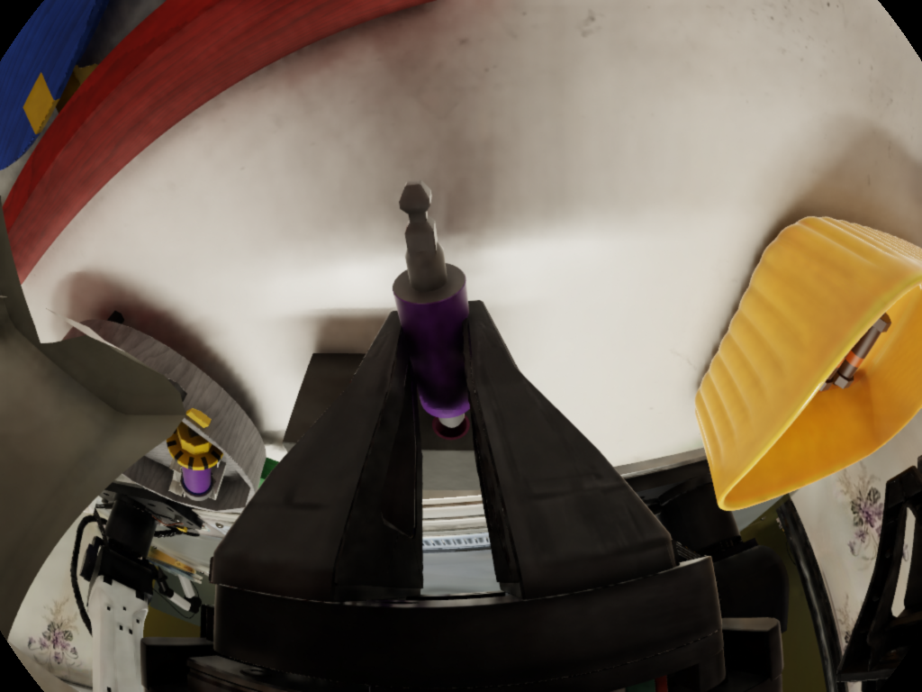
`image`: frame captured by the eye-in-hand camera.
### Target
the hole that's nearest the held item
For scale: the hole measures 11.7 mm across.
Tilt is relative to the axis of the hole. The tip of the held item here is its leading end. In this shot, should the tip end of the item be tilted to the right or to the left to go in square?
It should be tilted to the left.
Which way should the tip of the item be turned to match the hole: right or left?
Left
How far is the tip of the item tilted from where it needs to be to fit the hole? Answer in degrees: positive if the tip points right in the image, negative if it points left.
+6°
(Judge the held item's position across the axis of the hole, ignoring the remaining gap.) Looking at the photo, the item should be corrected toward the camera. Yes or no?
No
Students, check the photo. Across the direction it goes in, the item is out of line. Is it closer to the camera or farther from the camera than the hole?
Closer
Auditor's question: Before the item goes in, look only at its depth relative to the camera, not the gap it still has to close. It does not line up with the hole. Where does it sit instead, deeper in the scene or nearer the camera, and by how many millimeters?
Nearer the camera, 2.7 mm
